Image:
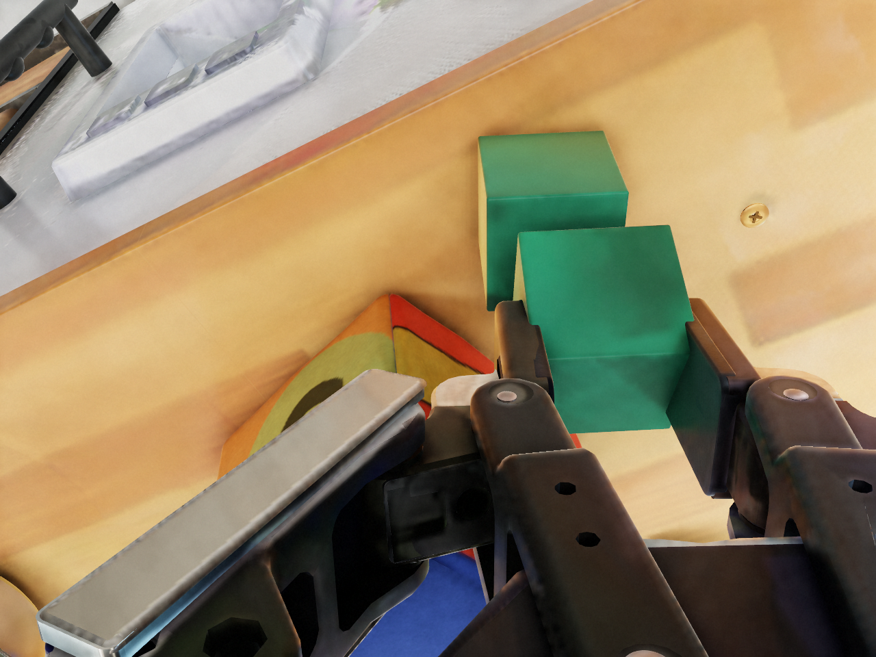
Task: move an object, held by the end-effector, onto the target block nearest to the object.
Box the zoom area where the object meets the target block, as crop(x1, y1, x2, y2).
crop(420, 90, 750, 420)
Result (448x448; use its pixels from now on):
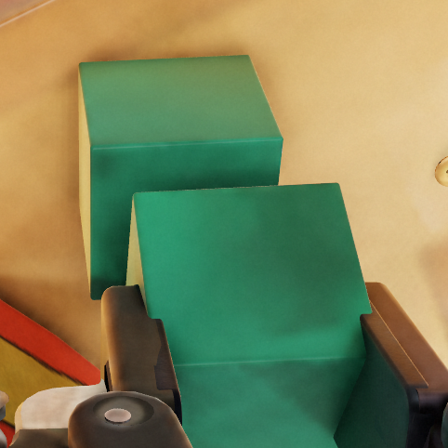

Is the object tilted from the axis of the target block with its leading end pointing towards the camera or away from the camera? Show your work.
Leading end at x=224, y=248
20 mm back along its center line: x=244, y=361
If it were straight, that would be at x=248, y=330
The difference has a component of 33.0 px away from the camera
At about 5.44 px/mm, that's 33.0 / 5.44 = 6.1 mm
Its rear end leans asin(6.1 / 20) = 18° that way, so its leading end points towards the camera
So: towards

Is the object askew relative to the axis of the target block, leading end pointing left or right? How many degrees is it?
right, 4°

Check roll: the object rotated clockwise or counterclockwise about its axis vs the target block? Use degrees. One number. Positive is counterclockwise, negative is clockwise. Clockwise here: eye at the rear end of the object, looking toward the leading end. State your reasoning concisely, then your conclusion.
Across its leading end, its midline runs from x=127, y=253 to x=321, y=243
Matched to the target block, that would run from x=127, y=253 to x=321, y=243
So it's rolled about 0°
So: 0

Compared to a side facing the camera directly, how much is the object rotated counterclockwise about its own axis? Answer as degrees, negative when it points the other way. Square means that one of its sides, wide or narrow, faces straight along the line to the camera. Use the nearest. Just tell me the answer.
-12

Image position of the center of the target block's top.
x=182, y=224

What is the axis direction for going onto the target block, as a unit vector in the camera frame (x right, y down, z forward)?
[-0.03, -0.62, 0.79]

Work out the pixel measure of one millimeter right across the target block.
6.4

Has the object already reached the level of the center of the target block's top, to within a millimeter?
no

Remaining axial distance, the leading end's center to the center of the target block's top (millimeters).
9.3 mm

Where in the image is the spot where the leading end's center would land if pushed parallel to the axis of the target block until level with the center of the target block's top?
x=214, y=215

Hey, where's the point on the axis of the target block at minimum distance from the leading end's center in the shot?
x=191, y=257
